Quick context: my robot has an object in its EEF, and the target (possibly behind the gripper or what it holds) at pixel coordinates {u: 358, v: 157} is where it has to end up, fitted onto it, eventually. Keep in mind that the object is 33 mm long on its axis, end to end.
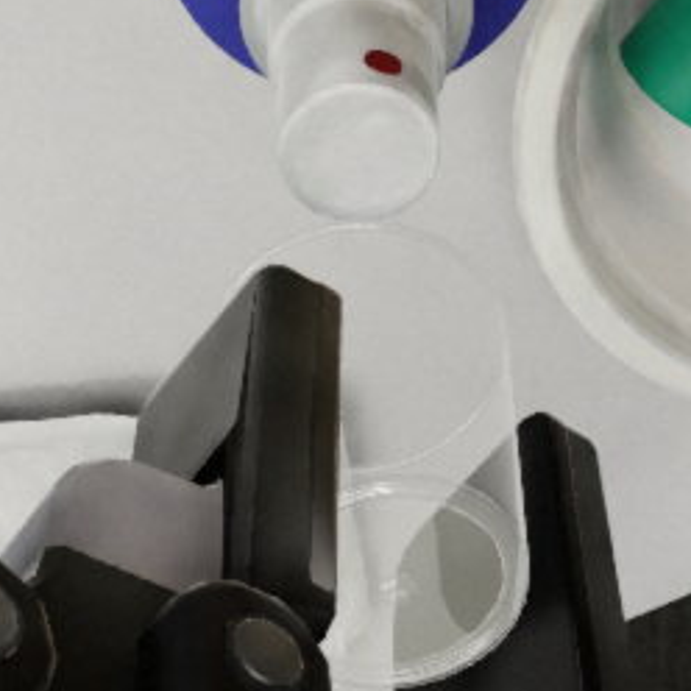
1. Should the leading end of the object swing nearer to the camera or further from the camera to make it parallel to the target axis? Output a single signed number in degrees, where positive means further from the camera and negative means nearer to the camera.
-6
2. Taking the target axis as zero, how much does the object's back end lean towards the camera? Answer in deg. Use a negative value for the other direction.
6
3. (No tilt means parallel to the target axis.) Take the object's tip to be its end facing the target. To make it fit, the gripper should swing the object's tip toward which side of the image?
Right
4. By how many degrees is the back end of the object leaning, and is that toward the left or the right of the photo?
4°, toward the right.
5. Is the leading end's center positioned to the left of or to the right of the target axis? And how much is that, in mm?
0 mm
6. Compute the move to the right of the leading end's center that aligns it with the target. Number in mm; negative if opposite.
0
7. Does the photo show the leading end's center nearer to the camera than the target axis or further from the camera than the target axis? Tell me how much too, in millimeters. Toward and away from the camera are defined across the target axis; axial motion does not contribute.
nearer, 2 mm
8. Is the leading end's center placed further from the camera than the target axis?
no
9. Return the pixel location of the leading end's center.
(357, 351)
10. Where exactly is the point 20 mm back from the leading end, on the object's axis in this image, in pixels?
(377, 485)
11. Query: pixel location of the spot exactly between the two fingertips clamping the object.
(365, 428)
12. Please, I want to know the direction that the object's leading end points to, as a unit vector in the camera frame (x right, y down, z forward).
[-0.10, -0.58, 0.81]
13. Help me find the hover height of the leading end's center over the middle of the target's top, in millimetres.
35 mm
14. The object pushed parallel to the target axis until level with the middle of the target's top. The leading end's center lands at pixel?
(353, 140)
